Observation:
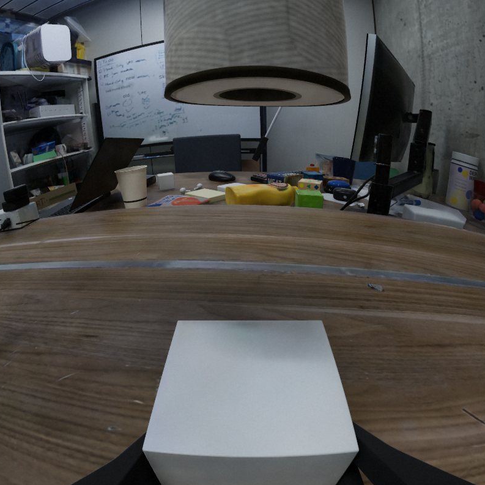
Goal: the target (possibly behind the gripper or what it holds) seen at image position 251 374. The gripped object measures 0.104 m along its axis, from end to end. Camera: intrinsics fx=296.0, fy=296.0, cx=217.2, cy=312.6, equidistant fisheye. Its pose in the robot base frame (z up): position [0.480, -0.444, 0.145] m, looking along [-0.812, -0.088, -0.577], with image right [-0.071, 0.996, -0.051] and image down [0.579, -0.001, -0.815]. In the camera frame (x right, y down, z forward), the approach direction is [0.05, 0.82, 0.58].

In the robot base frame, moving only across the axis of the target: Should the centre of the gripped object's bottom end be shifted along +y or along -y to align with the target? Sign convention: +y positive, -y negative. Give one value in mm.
-2

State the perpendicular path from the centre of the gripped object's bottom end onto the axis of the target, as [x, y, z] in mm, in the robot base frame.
[11.1, -2.0, 0.0]

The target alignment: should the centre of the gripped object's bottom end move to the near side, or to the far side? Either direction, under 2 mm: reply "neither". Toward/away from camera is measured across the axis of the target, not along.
Near side

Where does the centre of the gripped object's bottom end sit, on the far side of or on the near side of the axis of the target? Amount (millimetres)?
Far side, 11 mm

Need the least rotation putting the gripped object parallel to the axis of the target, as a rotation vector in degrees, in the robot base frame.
[1, 3, 0]

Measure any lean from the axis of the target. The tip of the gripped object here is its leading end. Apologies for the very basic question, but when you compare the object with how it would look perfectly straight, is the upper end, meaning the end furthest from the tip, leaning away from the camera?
Yes

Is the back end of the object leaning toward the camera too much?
No

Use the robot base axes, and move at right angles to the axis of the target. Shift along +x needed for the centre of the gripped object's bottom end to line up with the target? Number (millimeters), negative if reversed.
11
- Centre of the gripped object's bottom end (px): (257, 95)
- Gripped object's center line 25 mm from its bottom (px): (254, 15)
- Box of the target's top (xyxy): [140, 319, 360, 451]
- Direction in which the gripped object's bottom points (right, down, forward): [0.03, 0.85, 0.53]
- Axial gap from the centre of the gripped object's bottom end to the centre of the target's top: 88 mm
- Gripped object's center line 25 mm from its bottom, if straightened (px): (253, 13)
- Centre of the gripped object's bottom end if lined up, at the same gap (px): (251, 90)
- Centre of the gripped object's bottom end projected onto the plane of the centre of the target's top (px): (256, 353)
